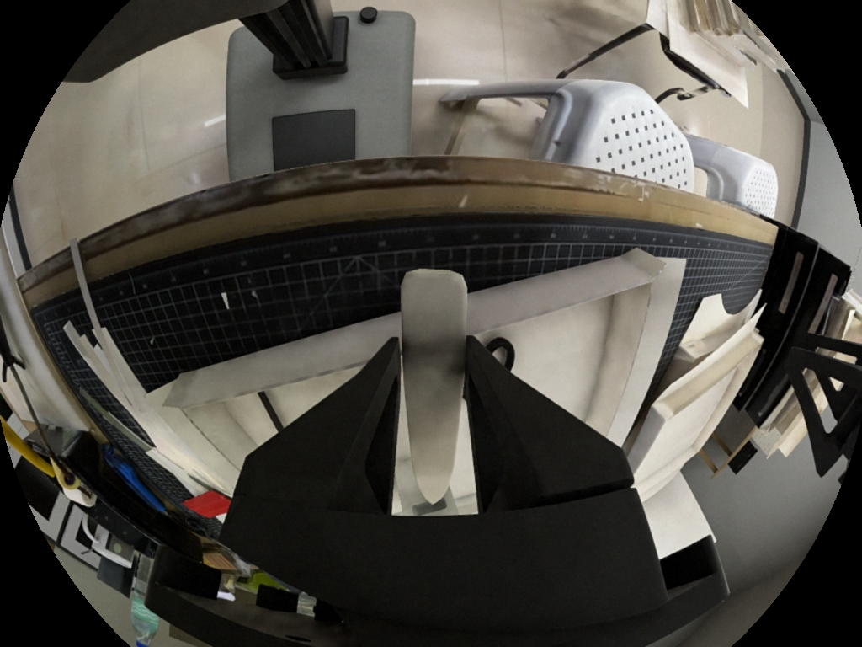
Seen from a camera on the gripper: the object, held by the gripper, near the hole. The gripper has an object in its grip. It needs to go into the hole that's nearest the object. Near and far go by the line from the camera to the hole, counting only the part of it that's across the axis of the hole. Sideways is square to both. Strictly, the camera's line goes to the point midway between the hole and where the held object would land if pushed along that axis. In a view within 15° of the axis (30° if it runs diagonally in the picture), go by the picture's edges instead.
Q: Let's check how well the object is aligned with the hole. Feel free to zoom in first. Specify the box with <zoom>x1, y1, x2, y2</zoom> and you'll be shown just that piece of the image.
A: <zoom>370, 430, 470, 530</zoom>
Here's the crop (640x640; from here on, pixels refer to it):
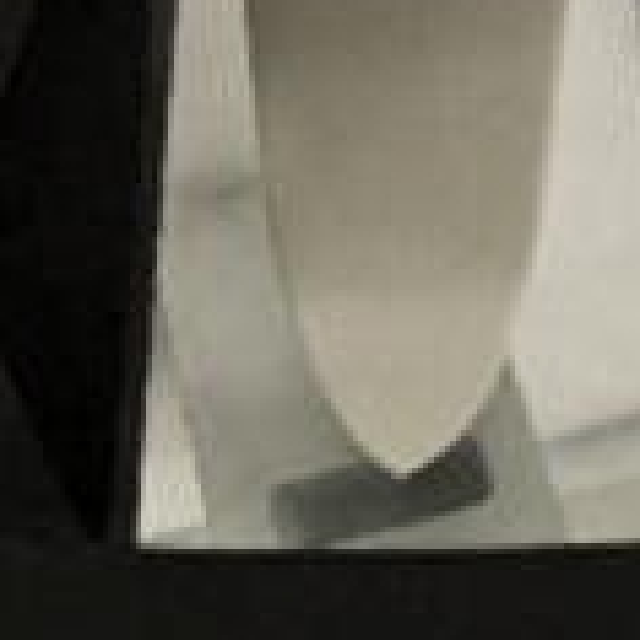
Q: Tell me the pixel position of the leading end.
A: (401, 464)
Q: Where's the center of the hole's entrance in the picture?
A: (379, 495)
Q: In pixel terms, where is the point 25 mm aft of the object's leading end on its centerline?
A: (402, 383)
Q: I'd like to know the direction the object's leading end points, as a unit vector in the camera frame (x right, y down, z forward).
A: [0.00, 0.82, 0.57]
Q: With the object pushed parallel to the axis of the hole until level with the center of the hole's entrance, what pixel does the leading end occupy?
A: (412, 486)
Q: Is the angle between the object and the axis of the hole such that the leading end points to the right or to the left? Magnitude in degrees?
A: 9° left
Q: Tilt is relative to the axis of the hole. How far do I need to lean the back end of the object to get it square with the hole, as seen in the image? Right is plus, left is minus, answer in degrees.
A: -9°
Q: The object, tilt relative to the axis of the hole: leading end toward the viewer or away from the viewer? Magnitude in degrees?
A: 5° away
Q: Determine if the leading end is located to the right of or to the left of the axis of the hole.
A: Right
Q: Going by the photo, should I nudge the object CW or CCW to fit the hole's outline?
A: Nudge it 21° CCW.
